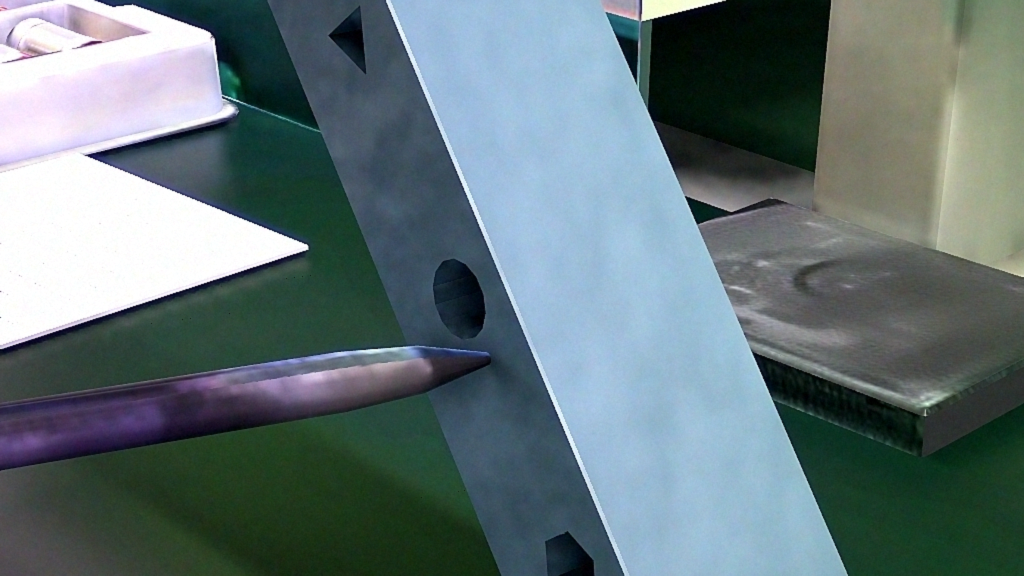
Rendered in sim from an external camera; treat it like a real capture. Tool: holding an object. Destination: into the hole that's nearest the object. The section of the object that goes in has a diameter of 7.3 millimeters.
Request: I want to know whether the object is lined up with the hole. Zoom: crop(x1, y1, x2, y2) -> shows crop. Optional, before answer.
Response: crop(300, 220, 620, 540)
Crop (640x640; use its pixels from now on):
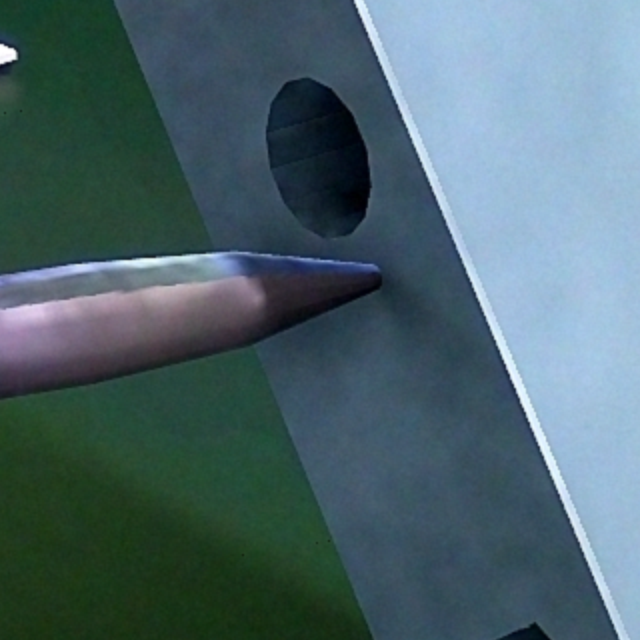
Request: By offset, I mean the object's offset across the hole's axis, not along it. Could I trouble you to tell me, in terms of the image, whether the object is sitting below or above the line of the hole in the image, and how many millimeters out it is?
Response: Below, 10 mm
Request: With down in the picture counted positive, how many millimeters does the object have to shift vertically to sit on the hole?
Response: -10 mm
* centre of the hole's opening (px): [317, 159]
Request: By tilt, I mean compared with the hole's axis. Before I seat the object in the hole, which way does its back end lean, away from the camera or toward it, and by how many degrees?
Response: Away from the camera, by 2 degrees.
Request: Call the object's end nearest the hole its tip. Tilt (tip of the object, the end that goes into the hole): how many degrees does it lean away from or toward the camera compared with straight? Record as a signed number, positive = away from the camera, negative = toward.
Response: -2°
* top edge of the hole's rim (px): [292, 78]
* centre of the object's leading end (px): [374, 277]
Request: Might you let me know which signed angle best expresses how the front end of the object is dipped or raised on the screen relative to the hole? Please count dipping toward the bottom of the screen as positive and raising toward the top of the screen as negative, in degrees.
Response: +7°
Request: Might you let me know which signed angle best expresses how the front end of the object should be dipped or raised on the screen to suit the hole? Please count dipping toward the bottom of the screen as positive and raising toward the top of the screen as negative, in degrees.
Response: -7°
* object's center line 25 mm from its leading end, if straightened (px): [97, 366]
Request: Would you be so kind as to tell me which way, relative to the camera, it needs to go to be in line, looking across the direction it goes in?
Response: Away from the camera
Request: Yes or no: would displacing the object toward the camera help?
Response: No
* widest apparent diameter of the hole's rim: 167 px
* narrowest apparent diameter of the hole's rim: 96 px
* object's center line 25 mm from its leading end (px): [79, 325]
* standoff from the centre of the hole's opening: 0 mm
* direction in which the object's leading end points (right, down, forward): [0.82, -0.11, 0.56]
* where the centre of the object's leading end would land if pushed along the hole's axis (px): [379, 276]
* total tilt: 8°
